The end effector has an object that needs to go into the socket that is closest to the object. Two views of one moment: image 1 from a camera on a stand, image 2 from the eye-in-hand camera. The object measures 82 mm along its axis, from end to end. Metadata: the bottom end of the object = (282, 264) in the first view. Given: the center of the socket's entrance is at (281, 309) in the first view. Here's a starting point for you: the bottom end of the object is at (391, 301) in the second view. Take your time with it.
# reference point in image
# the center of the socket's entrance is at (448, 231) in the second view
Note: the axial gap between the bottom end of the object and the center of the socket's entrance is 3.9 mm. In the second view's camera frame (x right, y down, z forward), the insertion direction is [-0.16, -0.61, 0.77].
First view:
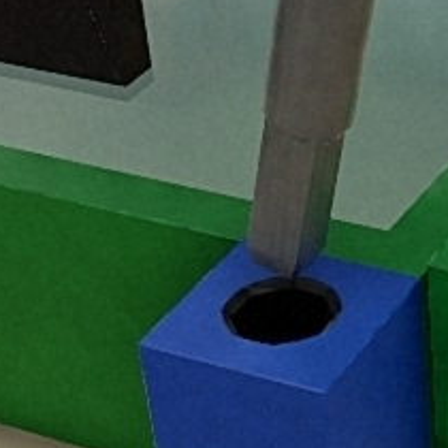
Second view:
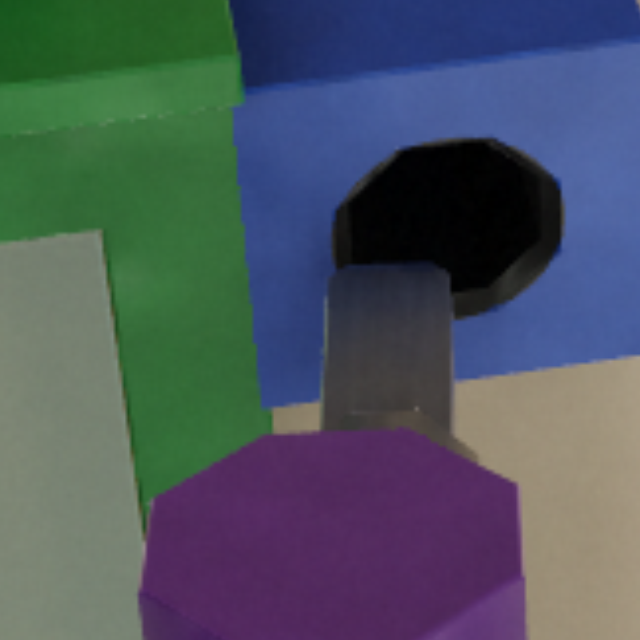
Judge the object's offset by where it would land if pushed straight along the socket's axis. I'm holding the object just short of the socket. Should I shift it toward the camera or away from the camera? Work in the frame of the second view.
I should shift it toward the camera.
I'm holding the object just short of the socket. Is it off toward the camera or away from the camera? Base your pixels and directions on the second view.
It's off away from the camera.
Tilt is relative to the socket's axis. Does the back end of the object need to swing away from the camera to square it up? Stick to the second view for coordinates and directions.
Yes
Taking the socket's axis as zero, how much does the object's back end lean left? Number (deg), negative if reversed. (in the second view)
7
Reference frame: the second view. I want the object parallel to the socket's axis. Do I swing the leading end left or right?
Left
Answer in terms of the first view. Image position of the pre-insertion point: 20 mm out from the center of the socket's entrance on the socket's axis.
(267, 177)
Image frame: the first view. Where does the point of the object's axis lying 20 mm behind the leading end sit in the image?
(304, 128)
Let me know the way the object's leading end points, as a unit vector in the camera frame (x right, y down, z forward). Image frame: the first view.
[-0.16, 0.80, 0.58]
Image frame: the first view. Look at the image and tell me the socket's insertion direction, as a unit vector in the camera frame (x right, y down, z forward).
[0.06, 0.77, 0.63]
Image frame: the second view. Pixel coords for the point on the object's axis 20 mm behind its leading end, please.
(389, 471)
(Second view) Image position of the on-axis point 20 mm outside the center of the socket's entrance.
(503, 434)
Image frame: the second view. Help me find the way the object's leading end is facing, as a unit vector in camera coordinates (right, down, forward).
[0.00, -0.48, 0.88]
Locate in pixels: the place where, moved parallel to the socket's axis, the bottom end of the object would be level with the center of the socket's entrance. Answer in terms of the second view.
(382, 264)
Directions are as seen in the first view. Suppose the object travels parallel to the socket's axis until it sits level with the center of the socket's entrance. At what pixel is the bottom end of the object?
(285, 288)
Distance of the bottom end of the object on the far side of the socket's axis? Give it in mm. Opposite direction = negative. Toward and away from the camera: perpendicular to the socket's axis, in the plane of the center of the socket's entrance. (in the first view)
5.0
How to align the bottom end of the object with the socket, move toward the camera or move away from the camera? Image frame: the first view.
Toward
